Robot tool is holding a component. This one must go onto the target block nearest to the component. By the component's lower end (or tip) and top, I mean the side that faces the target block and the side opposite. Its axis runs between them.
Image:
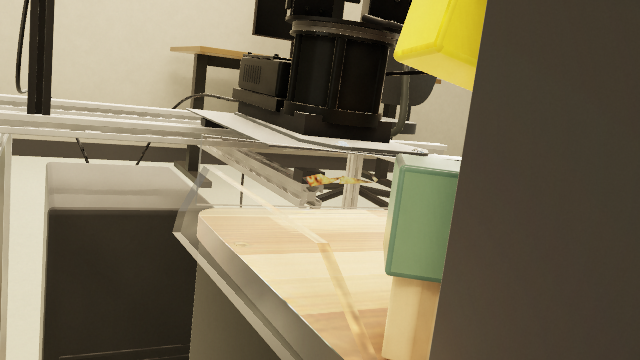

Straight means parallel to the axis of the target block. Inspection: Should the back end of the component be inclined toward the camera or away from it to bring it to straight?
The back end should be inclined 10° toward the camera.
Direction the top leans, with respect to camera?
Away from the camera.
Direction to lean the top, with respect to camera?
Toward the camera.
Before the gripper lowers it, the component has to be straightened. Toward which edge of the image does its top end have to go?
Left
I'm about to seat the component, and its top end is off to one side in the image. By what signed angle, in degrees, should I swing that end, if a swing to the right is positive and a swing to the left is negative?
-10°
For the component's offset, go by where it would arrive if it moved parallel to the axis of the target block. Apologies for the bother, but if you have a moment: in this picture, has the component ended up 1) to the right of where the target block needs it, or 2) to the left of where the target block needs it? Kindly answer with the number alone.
1
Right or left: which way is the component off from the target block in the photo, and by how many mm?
Right, 12.3 mm
